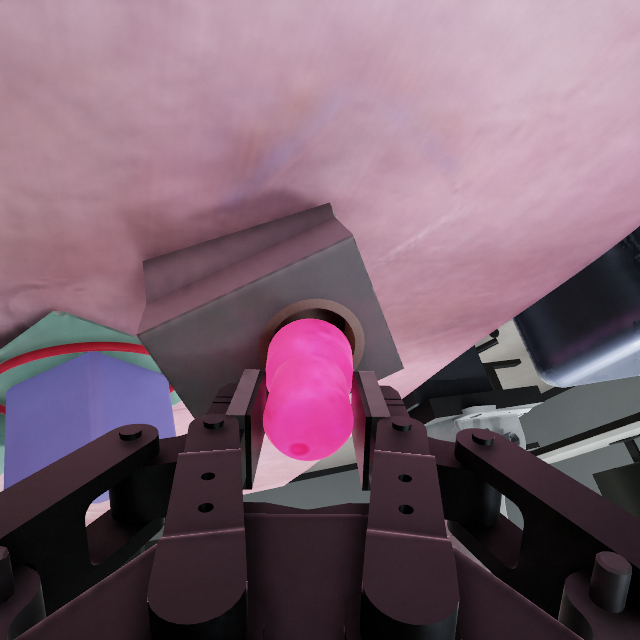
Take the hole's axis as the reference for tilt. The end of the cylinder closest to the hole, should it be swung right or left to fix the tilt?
It should be swung left.
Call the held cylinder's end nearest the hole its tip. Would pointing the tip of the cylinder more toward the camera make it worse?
No
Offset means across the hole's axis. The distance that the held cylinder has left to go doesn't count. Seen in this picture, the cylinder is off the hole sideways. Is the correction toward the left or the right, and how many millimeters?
Toward the right, 1.8 mm
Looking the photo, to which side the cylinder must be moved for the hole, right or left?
Right
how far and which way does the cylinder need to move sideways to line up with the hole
1.8 mm right
